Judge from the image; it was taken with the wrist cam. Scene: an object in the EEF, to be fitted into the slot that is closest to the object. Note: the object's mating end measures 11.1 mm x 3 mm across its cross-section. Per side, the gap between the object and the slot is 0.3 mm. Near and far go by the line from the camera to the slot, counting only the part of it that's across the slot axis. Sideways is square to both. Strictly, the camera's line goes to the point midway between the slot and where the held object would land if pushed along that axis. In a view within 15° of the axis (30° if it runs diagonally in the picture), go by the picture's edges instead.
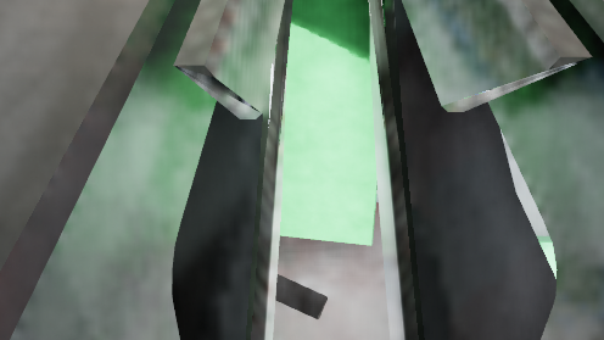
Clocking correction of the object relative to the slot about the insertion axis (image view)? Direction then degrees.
CW 13 deg
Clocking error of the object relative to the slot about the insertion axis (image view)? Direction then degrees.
CCW 13 deg
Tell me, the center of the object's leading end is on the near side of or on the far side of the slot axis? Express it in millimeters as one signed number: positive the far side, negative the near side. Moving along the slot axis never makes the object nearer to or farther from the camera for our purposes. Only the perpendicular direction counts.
3
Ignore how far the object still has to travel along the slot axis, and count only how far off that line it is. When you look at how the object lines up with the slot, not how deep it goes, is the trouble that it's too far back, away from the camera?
Yes
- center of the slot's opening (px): (279, 288)
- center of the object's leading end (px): (326, 231)
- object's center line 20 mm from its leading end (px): (329, 109)
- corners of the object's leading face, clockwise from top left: (281, 217), (374, 226), (372, 246), (278, 237)
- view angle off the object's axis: 39°
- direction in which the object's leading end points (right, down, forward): [0.04, 0.73, 0.69]
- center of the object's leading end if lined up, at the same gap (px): (296, 243)
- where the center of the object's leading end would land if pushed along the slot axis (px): (307, 276)
